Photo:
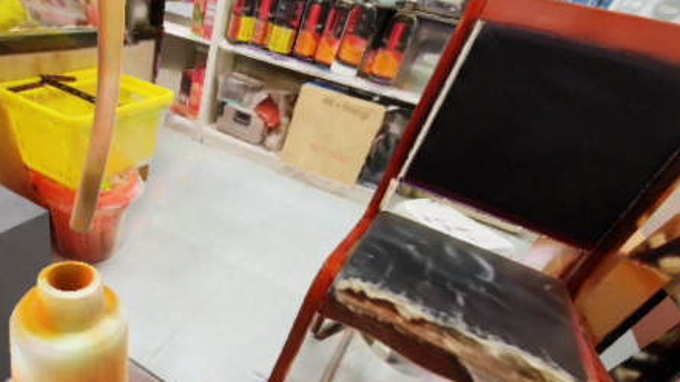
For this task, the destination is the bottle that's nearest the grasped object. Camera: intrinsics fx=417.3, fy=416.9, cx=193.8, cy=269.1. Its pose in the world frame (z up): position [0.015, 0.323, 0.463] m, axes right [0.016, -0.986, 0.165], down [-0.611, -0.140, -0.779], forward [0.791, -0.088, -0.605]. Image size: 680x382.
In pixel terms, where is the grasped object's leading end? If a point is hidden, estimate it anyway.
(80, 227)
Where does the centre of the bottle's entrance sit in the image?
(70, 277)
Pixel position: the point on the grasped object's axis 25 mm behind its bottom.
(87, 163)
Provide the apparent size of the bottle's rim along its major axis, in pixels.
45
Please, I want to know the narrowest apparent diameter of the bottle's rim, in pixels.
27
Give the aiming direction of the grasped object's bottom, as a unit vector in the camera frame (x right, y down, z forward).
[-0.27, 0.65, 0.71]
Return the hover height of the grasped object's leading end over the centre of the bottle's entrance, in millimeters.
18
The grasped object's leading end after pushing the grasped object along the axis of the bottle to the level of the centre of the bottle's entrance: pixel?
(80, 270)
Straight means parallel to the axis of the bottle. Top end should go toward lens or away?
away
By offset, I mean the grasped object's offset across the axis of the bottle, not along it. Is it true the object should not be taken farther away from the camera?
Yes
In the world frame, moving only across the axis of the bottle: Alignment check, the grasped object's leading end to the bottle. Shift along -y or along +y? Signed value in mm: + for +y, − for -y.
+2
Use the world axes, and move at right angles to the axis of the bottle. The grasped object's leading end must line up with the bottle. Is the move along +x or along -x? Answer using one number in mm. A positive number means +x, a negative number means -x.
-5
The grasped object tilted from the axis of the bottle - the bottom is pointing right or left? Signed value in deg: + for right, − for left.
-4
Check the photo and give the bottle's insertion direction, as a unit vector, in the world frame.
[0.00, 0.00, -1.00]
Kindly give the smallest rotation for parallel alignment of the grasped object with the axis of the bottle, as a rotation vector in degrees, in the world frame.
[-6, 9, 0]
